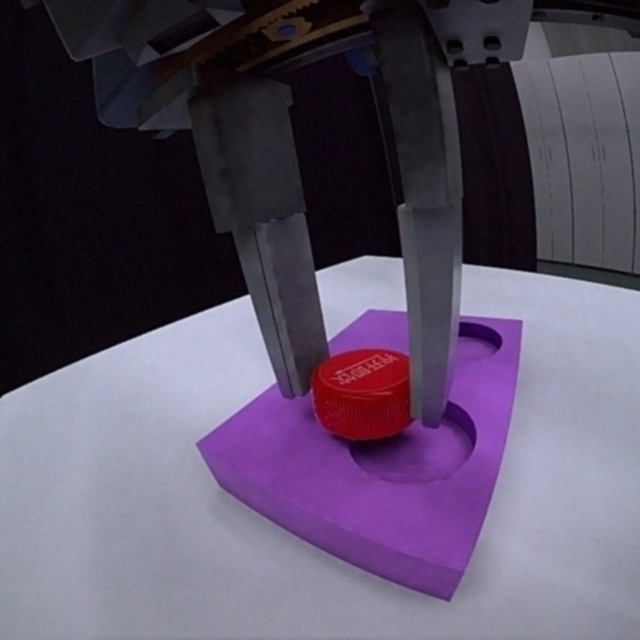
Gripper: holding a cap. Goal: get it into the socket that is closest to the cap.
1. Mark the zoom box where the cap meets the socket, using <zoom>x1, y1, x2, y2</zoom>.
<zoom>170, 230, 560, 620</zoom>
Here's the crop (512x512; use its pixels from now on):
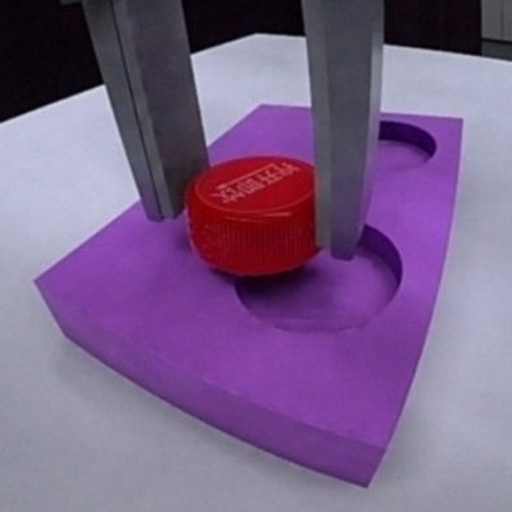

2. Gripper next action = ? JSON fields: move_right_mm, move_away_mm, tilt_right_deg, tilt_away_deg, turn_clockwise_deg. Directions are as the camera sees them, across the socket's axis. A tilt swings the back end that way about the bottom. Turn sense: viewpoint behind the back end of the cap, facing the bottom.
{"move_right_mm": 11.7, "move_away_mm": -6.9, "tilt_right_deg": -3, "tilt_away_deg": -5, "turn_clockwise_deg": 0}
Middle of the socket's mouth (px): [317, 266]
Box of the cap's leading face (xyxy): [190, 199, 329, 276]
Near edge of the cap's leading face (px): [258, 277]
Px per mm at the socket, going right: 4.8
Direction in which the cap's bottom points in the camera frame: [0.12, 0.95, 0.29]

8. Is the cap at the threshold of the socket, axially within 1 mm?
No
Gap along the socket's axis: 5.1 mm
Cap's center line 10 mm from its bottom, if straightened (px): [254, 194]
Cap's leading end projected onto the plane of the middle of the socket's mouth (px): [261, 250]
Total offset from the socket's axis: 13.5 mm
